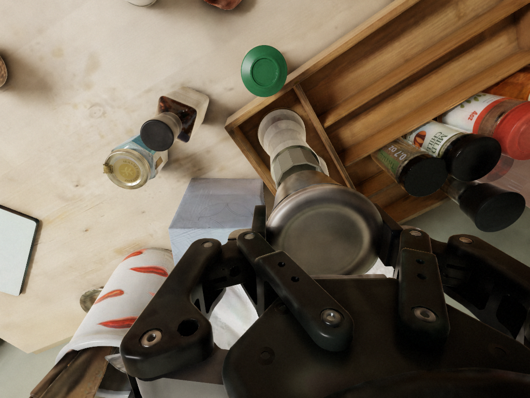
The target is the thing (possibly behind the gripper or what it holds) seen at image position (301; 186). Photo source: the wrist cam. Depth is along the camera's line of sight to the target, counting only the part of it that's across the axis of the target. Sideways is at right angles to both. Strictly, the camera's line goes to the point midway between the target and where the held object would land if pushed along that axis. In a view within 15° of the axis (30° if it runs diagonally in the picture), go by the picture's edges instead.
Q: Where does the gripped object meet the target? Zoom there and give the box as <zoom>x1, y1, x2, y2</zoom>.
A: <zoom>220, 110, 390, 280</zoom>
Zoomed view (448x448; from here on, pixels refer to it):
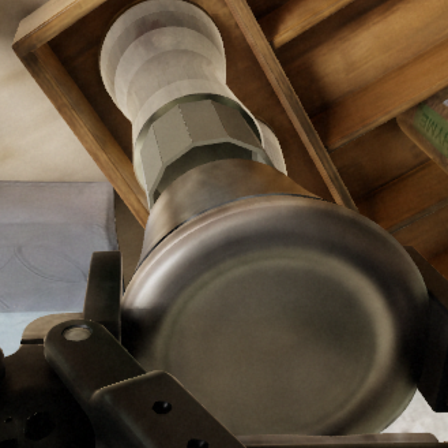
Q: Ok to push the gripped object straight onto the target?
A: Not yet. Swing the gripped object's back end 8 deg further from the camera, pivoting on its leading end. Then guide it straight on.
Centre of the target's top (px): [215, 201]
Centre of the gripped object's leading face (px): [229, 239]
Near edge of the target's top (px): [193, 143]
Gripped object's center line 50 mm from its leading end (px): [263, 327]
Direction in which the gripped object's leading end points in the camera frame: [0.00, -0.37, 0.93]
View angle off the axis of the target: 29 deg
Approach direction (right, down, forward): [-0.05, -0.49, 0.87]
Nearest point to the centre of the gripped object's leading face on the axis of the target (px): [230, 240]
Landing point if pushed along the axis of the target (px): [214, 200]
